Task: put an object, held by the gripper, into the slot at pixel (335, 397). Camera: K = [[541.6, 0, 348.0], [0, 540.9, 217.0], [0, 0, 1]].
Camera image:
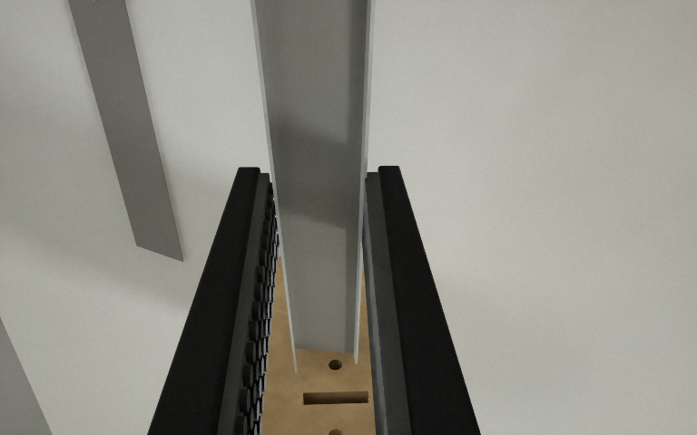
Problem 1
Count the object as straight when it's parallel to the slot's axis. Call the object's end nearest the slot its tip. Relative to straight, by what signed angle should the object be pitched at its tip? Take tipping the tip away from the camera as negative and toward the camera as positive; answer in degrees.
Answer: +14°

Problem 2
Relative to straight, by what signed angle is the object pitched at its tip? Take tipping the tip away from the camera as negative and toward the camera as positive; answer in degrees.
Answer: -14°

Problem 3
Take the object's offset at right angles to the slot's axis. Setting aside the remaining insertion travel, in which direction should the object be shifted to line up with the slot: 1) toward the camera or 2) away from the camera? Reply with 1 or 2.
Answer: 1

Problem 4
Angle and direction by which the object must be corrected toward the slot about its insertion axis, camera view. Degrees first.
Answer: 8° clockwise

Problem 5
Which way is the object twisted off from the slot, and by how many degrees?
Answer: Counterclockwise, 8°

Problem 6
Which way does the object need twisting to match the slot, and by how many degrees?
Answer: Clockwise, 8°

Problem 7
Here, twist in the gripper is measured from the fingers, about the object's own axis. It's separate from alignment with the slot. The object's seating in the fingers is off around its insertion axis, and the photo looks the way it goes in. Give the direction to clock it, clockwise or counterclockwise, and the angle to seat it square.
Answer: clockwise, 8°

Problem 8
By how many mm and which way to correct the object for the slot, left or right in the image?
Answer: 2.7 mm right

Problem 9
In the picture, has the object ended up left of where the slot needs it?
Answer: Yes
